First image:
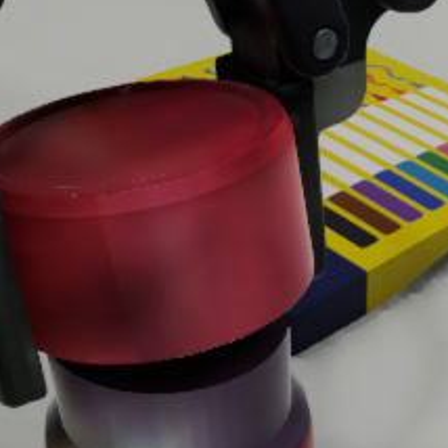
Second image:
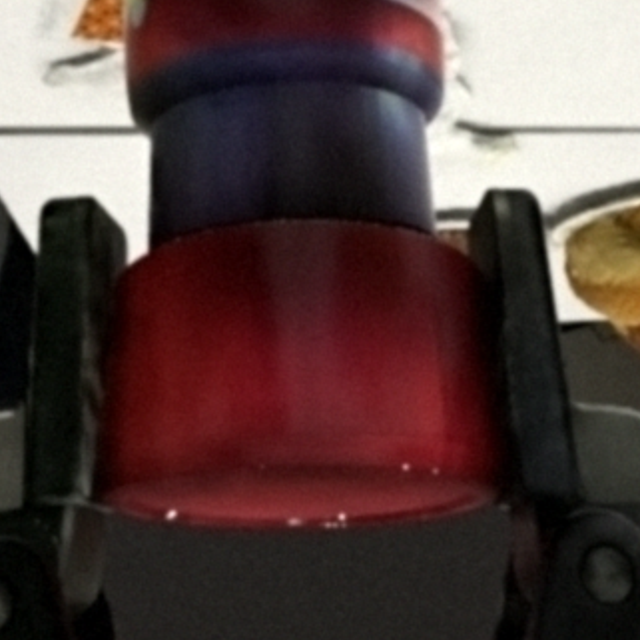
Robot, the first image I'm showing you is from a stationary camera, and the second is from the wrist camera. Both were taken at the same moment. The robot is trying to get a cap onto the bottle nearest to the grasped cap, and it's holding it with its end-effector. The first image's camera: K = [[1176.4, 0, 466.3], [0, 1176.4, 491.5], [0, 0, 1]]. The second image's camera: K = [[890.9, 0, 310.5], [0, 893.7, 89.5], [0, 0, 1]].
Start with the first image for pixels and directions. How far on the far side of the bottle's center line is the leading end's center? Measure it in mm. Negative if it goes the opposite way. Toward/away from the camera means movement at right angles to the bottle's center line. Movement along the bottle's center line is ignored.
0.6

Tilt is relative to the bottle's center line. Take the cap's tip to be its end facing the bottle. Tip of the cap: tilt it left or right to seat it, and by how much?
Left by 7°

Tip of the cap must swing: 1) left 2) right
1

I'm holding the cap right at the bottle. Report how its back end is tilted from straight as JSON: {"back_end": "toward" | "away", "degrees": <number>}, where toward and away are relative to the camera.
{"back_end": "away", "degrees": 8}

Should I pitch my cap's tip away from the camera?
Yes.
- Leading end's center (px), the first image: (167, 286)
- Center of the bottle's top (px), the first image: (168, 316)
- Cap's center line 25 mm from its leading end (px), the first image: (131, 143)
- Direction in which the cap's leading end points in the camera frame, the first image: [0.07, 0.79, 0.60]
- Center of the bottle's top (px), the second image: (294, 253)
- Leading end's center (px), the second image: (299, 293)
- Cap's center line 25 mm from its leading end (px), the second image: (299, 483)
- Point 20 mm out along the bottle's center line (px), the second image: (301, 399)
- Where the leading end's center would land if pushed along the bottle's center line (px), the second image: (297, 253)
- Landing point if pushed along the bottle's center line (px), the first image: (170, 314)

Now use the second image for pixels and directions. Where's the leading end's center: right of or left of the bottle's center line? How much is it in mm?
Right, 0.5 mm

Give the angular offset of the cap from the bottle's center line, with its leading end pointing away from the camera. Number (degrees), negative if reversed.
10

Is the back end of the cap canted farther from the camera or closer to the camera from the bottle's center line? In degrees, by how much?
Closer, 10°
